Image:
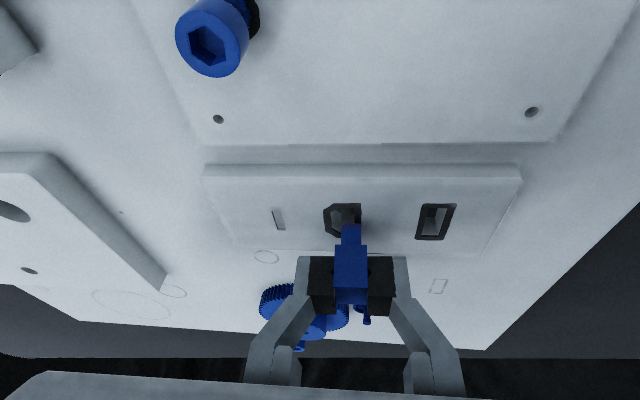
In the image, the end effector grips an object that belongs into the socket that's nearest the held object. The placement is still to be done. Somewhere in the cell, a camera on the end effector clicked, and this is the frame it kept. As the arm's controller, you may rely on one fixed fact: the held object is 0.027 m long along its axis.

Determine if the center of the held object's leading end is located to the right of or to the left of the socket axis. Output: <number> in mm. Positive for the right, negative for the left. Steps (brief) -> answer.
Leading end at (351, 233), socket at (342, 221)
Gap along the axis ≈ 2.6 mm
Pushed straight in, it lands at (351, 228)
Its miss has a component of 9.4 px to the right
Scale that way ≈ 2.36 px/mm
Offset = 9.4 / 2.36 = 4.0 mm
=> 4.0

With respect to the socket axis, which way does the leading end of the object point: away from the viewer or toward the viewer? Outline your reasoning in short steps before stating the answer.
If it were straight, the object would be seen about 55° from end-on
It's seen about 62° from end-on
Its tail end leans 62 - 55 = 7° away from the viewer, so its leading end points toward the viewer
=> toward

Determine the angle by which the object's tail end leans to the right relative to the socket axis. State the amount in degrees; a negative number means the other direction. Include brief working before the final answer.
Leading end at (351, 233)
20 mm back along its center line: (351, 279)
If it were straight, that would be at (350, 276)
The difference has a component of 1.2 px to the right
At about 2.62 px/mm, that's 1.2 / 2.62 = 0.5 mm
Its tail end leans asin(0.5 / 20) = 1° that way, so its leading end points to the left
=> 1

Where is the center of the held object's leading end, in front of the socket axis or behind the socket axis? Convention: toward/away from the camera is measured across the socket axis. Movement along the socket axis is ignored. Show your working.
Leading end at (351, 233), socket at (342, 221)
Gap along the axis ≈ 2.6 mm
Pushed straight in, it lands at (351, 228)
Its miss has a component of 6.1 px away from the viewer
Scale that way ≈ 1.41 px/mm
Offset = 6.1 / 1.41 = 4.3 mm
=> behind
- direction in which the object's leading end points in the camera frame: [0.07, -0.83, 0.56]
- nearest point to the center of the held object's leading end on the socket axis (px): (342, 226)
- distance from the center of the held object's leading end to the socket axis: 5.9 mm
